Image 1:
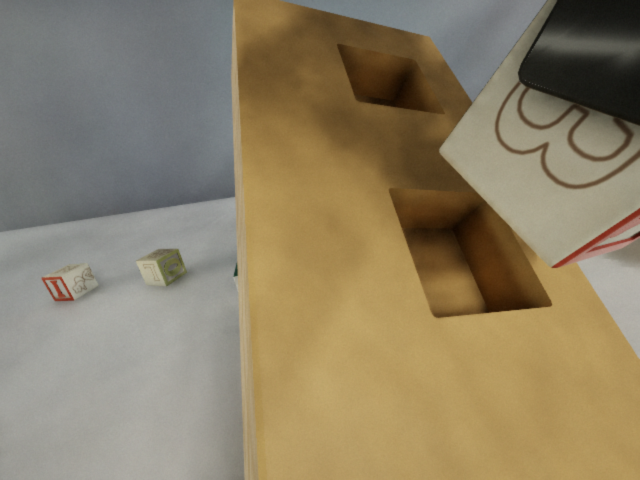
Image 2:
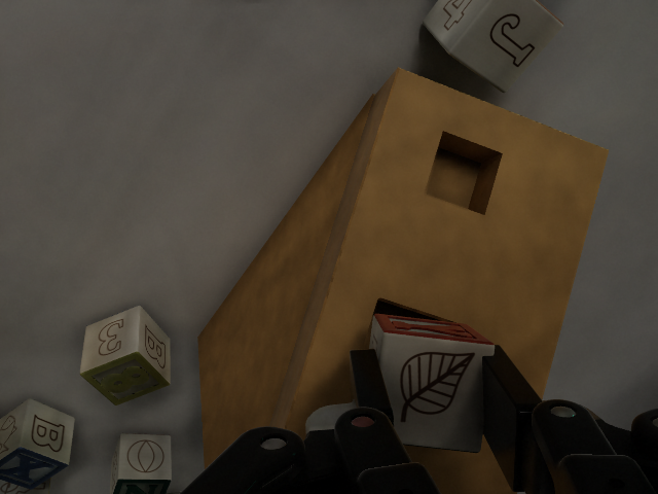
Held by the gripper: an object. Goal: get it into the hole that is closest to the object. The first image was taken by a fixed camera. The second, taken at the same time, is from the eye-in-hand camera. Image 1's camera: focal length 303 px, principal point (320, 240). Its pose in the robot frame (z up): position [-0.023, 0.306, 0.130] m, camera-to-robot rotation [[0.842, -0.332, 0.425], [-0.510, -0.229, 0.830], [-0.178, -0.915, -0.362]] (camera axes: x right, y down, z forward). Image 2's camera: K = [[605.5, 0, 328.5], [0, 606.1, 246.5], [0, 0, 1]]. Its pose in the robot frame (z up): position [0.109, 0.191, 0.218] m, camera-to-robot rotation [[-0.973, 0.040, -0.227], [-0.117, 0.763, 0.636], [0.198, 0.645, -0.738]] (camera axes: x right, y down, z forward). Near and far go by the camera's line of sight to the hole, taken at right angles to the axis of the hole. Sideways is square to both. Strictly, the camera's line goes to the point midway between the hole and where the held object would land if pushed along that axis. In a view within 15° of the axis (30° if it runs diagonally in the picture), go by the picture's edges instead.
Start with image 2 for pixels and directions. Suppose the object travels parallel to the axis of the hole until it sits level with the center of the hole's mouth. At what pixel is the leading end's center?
(400, 359)

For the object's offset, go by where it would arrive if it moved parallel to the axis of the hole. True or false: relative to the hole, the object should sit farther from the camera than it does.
True

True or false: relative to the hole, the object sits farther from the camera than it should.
False

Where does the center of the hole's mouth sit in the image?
(409, 358)

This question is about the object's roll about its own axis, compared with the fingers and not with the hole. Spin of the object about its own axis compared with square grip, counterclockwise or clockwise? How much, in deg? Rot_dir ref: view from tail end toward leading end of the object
Clockwise, 9.2 degrees

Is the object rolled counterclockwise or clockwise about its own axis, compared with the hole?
Counterclockwise

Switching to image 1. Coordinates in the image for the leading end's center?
(526, 200)

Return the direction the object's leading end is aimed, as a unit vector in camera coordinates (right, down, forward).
[-0.35, 0.64, 0.69]

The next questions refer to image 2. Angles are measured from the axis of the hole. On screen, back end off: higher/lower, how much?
Lower, 9.4°

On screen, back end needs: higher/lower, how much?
Higher, 9.4°

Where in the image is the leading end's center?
(414, 365)

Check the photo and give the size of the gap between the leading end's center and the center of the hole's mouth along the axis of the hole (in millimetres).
15.5 mm

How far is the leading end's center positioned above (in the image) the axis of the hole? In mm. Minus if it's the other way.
-1.4

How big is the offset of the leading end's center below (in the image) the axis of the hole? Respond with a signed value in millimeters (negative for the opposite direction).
1.4

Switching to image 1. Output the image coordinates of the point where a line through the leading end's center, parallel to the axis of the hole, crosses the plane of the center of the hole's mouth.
(474, 240)

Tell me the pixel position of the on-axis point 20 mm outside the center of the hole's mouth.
(538, 190)

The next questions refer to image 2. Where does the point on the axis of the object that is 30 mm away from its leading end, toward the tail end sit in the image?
(432, 393)

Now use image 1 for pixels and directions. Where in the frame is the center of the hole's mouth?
(467, 244)

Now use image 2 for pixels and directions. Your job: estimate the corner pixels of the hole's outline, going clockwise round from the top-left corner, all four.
(378, 296), (466, 325), (440, 419), (348, 392)

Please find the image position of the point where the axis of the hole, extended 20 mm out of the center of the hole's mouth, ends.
(429, 366)

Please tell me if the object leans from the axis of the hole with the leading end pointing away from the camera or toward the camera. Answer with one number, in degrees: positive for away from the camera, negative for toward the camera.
6.3

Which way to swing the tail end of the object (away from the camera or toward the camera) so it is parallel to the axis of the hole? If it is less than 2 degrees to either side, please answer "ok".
Away

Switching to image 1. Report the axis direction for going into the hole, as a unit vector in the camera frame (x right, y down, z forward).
[-0.26, 0.52, 0.81]

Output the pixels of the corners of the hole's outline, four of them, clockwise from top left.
(387, 187), (490, 193), (554, 306), (433, 318)

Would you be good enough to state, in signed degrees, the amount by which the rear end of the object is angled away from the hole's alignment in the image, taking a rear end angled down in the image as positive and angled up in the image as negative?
-4.7°
